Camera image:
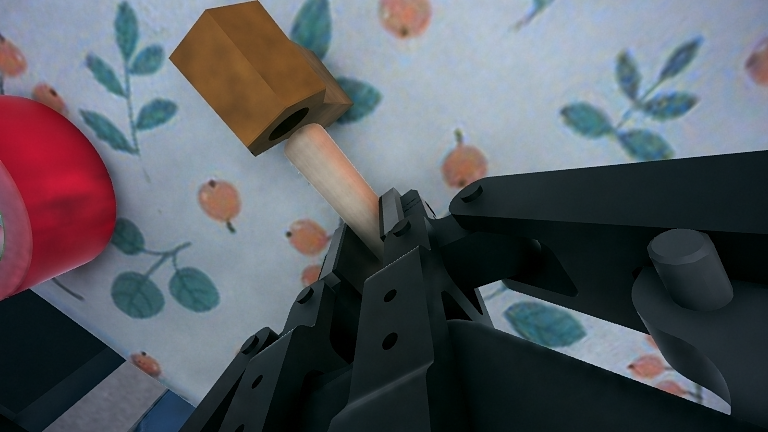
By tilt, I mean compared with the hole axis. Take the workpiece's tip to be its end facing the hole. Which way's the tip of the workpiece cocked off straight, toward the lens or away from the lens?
Toward
